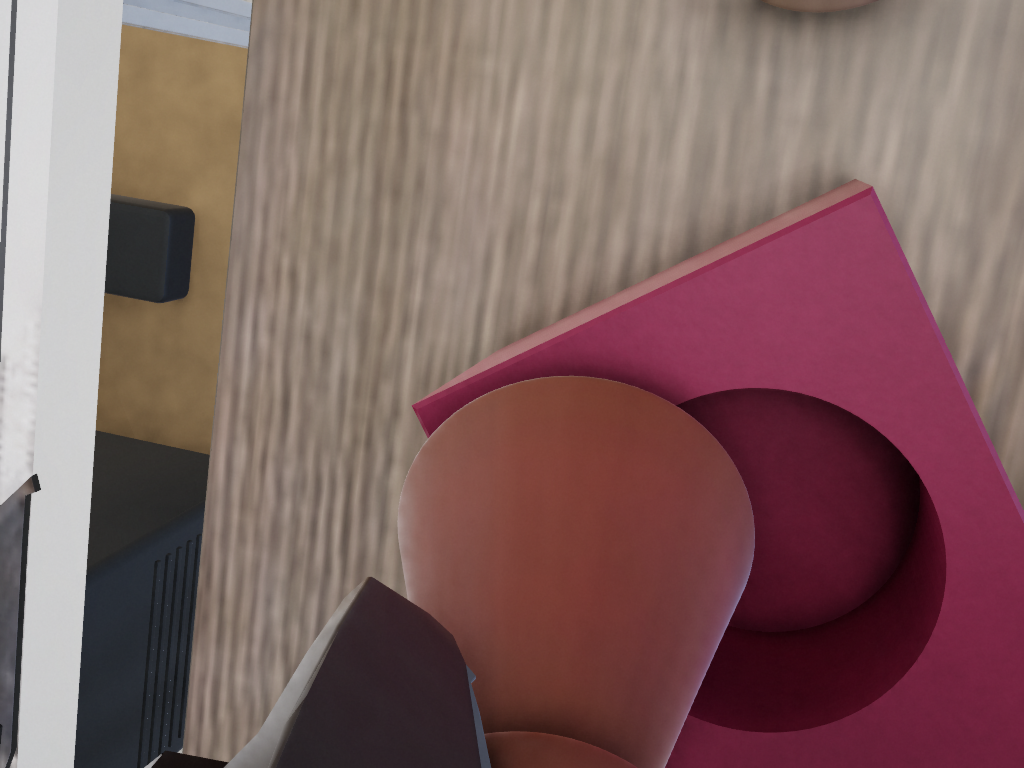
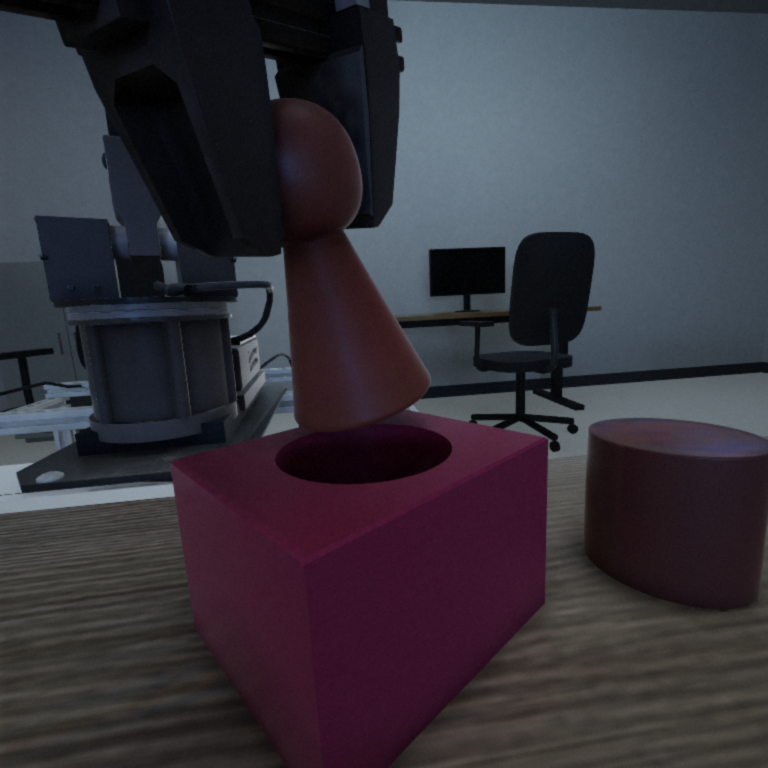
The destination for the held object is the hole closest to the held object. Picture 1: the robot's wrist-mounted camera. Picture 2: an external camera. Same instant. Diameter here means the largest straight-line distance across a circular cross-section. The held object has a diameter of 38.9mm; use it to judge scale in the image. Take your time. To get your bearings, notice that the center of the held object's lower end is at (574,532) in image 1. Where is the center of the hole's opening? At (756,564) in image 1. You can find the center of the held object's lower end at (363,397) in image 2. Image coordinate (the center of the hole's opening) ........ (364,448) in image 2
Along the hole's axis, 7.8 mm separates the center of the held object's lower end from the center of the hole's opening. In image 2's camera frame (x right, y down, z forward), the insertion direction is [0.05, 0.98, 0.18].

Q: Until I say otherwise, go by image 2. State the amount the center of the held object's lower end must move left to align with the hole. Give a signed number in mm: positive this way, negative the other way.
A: +0.6

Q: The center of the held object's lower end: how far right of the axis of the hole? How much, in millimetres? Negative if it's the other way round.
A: +0.6

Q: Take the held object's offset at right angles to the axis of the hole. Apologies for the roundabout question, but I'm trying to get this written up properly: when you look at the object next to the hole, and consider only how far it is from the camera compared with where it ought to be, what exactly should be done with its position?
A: Move it closer to the camera

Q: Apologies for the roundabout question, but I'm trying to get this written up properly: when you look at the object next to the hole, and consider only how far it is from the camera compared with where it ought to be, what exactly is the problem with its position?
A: It's too far from the camera

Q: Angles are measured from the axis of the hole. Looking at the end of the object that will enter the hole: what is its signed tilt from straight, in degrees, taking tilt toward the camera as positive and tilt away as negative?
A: -10°

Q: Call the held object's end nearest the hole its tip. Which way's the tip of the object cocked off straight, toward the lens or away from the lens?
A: Away

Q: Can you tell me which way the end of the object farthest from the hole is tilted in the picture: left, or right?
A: Left

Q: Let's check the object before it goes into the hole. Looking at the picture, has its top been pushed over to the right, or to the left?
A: Left
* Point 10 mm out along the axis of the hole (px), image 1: (753,594)
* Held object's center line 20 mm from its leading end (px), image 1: (561,644)
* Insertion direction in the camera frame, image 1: [0.23, -0.18, 0.96]
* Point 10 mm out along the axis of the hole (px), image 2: (361,406)
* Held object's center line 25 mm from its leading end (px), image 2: (336,311)
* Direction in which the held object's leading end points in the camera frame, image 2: [0.26, 0.90, 0.35]
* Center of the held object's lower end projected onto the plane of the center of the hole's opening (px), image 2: (365,424)
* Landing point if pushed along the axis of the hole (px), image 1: (586,512)

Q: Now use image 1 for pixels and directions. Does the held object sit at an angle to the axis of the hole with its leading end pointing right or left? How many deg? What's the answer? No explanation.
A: 11° left
